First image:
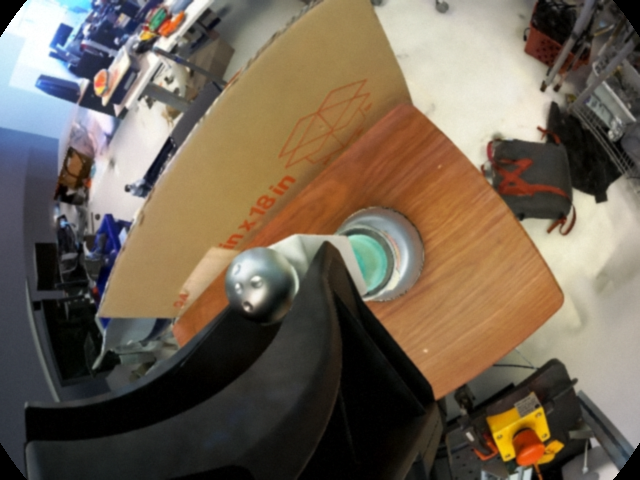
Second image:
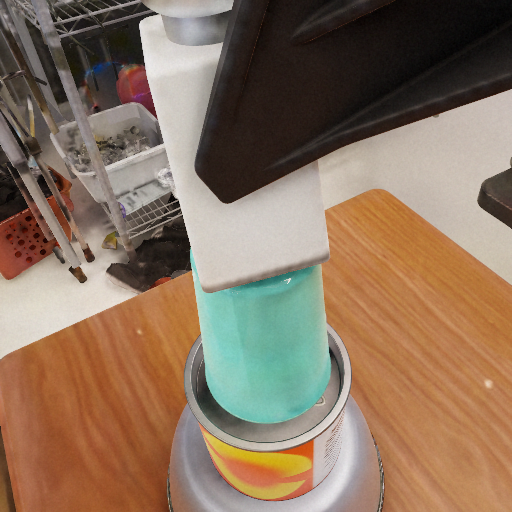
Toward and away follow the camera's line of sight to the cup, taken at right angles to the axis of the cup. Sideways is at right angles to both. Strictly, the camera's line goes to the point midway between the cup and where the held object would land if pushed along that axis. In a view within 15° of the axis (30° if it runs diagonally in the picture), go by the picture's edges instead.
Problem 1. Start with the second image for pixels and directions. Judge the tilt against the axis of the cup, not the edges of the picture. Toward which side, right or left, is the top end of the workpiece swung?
left
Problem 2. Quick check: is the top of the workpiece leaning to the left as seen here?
Yes.
